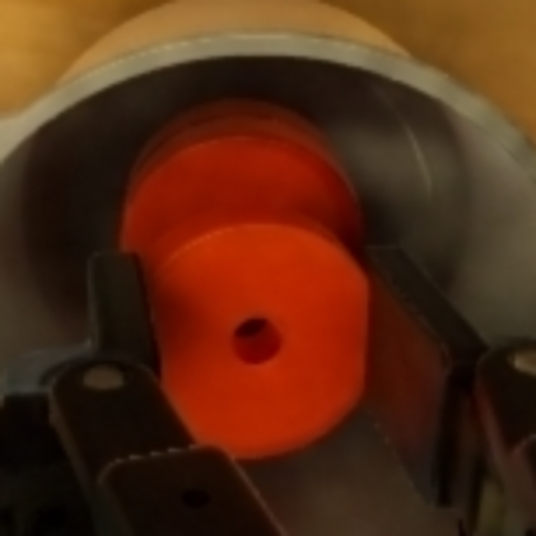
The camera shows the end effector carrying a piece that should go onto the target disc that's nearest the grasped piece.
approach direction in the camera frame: [0.09, -0.37, 0.92]
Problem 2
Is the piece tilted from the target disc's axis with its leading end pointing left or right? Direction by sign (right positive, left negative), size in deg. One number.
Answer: -9
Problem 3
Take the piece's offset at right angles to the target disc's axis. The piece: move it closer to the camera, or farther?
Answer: Closer
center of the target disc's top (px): (241, 250)
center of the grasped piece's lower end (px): (242, 318)
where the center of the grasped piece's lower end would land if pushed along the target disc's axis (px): (241, 304)
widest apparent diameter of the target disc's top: 247 px
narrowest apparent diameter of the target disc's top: 223 px
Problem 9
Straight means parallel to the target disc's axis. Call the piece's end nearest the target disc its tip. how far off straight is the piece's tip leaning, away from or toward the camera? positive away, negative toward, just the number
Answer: +4°
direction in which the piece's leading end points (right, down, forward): [-0.05, -0.30, 0.95]
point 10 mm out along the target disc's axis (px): (243, 279)
